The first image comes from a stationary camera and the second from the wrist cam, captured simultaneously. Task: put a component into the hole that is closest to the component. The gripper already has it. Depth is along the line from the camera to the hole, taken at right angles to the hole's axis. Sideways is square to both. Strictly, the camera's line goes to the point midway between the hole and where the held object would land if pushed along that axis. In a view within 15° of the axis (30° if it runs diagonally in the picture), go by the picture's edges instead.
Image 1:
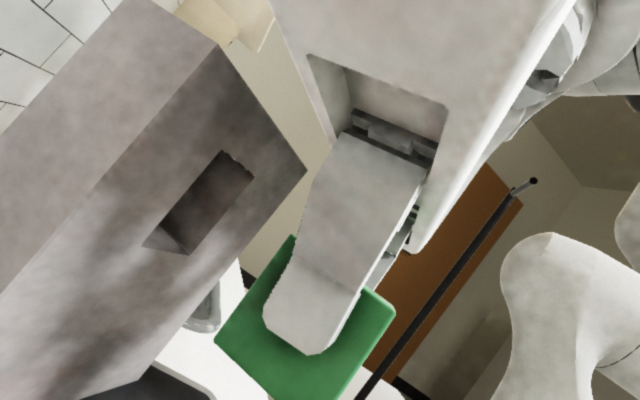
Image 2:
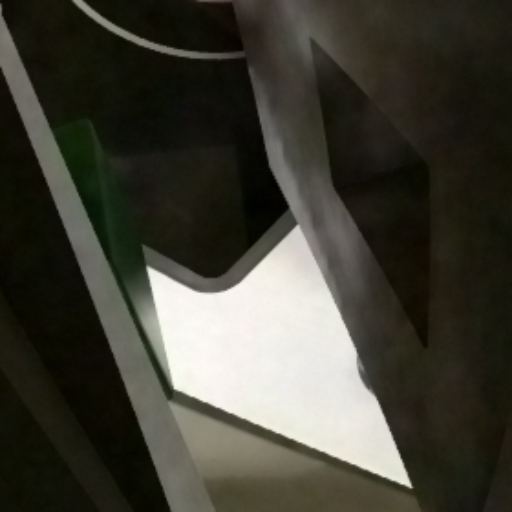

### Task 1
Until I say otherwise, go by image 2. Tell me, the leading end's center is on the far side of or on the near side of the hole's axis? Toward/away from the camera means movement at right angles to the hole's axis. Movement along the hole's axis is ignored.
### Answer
Far side

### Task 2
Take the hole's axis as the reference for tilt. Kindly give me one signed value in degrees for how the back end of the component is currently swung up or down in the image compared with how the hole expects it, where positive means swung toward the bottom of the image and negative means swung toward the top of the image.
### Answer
+3°

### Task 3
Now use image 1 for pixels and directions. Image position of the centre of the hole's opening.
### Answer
(204, 207)

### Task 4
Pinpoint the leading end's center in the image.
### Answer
(265, 285)

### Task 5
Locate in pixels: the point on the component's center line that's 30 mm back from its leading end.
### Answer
(340, 347)

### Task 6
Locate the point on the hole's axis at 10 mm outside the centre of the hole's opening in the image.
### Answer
(223, 224)

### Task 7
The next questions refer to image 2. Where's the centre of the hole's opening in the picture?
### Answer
(367, 178)

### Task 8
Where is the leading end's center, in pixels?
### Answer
(129, 245)

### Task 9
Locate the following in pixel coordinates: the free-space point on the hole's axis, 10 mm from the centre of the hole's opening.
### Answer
(295, 197)

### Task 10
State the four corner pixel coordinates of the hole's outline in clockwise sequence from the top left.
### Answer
(308, 34), (429, 165), (426, 352), (332, 185)

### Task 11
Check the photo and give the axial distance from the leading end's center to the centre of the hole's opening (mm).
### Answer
33 mm

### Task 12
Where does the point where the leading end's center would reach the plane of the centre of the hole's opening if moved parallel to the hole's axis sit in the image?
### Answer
(354, 182)

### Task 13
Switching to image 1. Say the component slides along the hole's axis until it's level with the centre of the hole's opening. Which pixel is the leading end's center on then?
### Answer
(199, 224)
